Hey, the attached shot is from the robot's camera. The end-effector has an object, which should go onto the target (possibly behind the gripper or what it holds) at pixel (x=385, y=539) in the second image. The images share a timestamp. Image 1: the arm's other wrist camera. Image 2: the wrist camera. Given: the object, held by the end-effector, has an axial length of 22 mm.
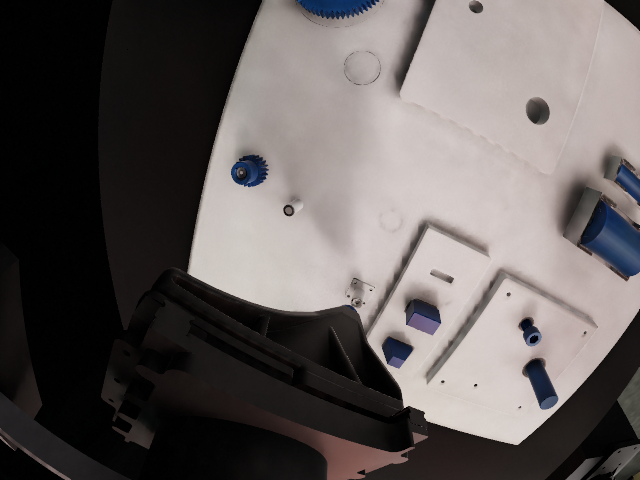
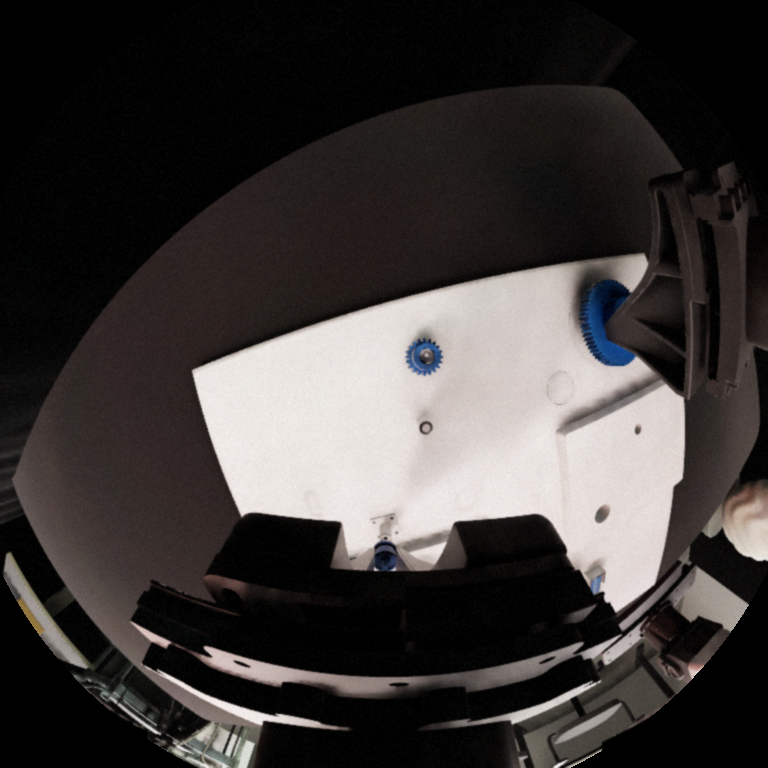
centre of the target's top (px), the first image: [356, 303]
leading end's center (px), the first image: [347, 314]
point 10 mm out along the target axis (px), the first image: [354, 311]
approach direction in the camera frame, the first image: [0.24, -0.31, 0.92]
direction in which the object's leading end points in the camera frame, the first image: [0.40, -0.17, 0.90]
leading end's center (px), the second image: [384, 551]
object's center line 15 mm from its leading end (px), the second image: [385, 562]
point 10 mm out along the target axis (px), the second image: [385, 548]
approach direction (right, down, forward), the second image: [-0.01, -0.05, 1.00]
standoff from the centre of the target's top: 18 mm
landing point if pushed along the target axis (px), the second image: [384, 535]
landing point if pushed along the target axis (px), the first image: [351, 300]

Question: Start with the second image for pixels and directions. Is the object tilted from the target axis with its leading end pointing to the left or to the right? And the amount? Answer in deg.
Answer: left, 0.2°

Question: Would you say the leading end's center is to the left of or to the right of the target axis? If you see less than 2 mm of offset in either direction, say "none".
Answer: none

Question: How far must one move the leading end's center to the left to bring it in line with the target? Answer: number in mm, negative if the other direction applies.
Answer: -1

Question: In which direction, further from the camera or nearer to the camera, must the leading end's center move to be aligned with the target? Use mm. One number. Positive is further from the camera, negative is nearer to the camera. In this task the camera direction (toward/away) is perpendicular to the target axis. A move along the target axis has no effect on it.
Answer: 4

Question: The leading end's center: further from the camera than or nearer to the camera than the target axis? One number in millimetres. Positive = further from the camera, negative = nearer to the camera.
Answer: -4

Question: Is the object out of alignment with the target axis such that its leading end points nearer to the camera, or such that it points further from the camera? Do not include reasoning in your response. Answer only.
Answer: further

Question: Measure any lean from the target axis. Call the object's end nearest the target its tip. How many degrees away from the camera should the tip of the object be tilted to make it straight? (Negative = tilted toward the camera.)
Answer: -11.9°

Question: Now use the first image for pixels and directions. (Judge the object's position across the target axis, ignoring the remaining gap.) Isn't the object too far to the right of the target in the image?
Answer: No

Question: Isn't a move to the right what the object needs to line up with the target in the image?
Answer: Yes
